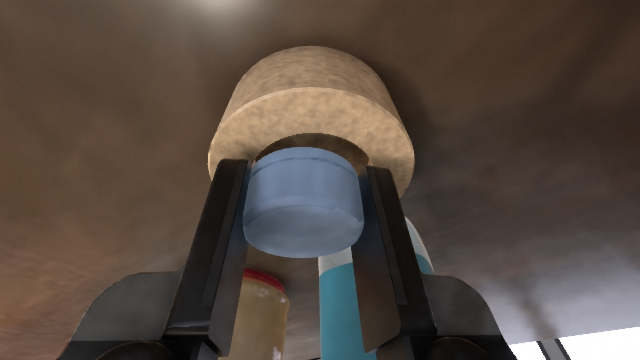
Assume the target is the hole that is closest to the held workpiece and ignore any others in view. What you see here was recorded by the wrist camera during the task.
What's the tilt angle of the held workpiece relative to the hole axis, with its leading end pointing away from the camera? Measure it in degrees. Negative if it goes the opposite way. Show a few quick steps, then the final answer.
If it were straight, the held workpiece would be seen about 48° from end-on
It's seen about 52° from end-on
Its rear end leans 52 - 48 = 4° further from the camera, so its leading end points nearer to the camera
Answer: -4
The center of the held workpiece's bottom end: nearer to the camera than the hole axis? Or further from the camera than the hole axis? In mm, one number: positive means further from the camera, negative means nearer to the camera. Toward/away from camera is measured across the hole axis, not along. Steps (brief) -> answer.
Leading end at [303, 185], hole at [312, 183]
Gap along the axis ≈ 2.2 mm
Pushed straight in, it lands at [303, 179]
Its miss has a component of 3.9 px nearer to the camera
Scale that way ≈ 2.33 px/mm
Offset = 3.9 / 2.33 = 1.7 mm
Answer: -1.7
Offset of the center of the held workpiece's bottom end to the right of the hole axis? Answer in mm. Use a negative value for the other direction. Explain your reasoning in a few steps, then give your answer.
Leading end at [303, 185], hole at [312, 183]
Gap along the axis ≈ 2.2 mm
Pushed straight in, it lands at [303, 179]
Its miss has a component of 8.9 px to the left
Scale that way ≈ 3.41 px/mm
Offset = 8.9 / 3.41 = 2.6 mm
Answer: -2.6
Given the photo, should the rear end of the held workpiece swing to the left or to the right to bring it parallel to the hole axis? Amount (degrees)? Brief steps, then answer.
Leading end at [303, 185]
10 mm back along its center line: [303, 215]
If it were straight, that would be at [303, 214]
The difference has a component of 0.3 px to the right
At about 3.88 px/mm, that's 0.3 / 3.88 = 0.1 mm
Its rear end leans asin(0.1 / 10) = 1° that way, so its leading end points to the left
Answer: 1 degree left
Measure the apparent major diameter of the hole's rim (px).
125
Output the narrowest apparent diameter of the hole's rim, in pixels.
86
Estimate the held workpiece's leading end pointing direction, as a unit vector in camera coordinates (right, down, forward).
[-0.04, -0.78, 0.63]
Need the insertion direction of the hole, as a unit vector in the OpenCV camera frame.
[-0.03, -0.72, 0.69]
